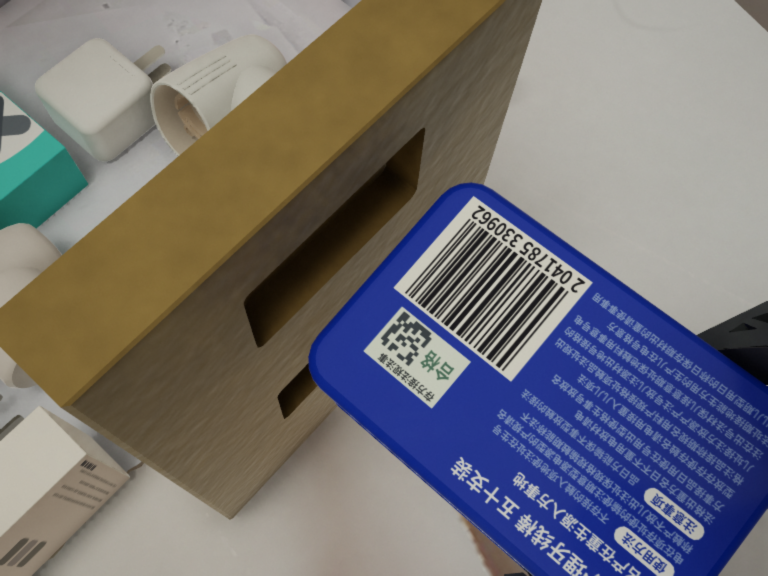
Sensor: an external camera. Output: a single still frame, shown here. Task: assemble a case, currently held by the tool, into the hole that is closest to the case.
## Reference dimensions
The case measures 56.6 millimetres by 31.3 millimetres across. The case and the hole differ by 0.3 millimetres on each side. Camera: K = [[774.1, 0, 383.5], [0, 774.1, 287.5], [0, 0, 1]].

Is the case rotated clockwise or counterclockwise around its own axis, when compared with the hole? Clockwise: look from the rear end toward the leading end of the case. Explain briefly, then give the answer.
Across its leading end, its midline runs from (315,364) to (455,204)
Matched to the hole, that would run from (312,359) to (455,212)
So it's rolled about 10° counterclockwise
=> Counterclockwise

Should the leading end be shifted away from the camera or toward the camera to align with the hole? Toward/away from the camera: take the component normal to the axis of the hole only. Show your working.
Leading end at (386,282), hole at (340,240)
Gap along the axis ≈ 13.9 mm
Pushed straight in, it lands at (341,245)
Its miss has a component of 4.4 px away from the camera
Scale that way ≈ 1.3 px/mm
Offset = 4.4 / 1.3 = 3.4 mm
=> Toward

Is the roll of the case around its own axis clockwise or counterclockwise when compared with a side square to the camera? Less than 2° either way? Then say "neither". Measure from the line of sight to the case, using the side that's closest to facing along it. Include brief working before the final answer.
Across its leading end, its midline runs from (315,364) to (455,204)
Square to the camera, that would run from (319,366) to (453,198)
So it's rolled about 9° clockwise
=> Clockwise

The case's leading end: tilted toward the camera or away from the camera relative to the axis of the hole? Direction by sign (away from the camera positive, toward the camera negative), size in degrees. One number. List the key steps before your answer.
If it were straight, the case would be seen about 77° from end-on
It's seen about 73° from end-on
Its rear end leans 77 - 73 = 4° toward the camera, so its leading end points away from the camera
=> 4

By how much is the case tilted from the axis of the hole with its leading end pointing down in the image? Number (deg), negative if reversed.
1

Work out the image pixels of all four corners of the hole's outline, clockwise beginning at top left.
(240,302), (427,123), (416,193), (258,350)

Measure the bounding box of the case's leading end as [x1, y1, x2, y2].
[299, 175, 457, 376]

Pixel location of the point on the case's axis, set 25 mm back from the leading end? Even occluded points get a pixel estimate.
(472,350)

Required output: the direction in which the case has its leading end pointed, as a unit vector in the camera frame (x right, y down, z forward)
[-0.75, -0.60, 0.28]

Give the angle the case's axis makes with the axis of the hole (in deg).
4
